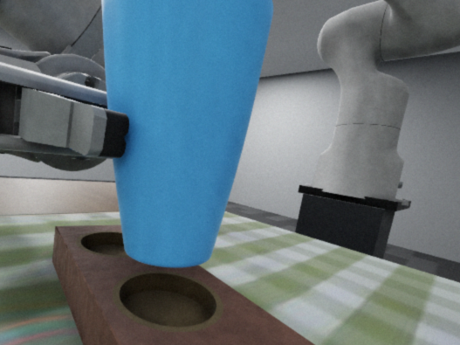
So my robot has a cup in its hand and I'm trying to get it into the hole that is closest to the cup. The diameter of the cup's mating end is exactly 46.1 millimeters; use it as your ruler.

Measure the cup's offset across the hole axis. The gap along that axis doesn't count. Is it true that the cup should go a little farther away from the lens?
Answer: No
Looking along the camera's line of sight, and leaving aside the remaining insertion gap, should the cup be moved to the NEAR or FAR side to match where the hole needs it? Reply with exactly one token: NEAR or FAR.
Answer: NEAR
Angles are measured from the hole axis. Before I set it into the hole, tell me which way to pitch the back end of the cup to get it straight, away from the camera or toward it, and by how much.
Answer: Toward the camera by 3°
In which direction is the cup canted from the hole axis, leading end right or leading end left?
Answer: Right
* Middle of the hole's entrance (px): (168, 295)
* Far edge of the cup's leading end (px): (170, 241)
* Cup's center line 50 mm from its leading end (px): (175, 151)
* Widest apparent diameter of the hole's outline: 98 px
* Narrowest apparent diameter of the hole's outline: 51 px
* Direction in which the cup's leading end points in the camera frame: [-0.08, 0.99, 0.08]
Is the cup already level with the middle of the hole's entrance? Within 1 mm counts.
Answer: No
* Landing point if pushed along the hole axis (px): (162, 289)
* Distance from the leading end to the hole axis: 5.9 mm
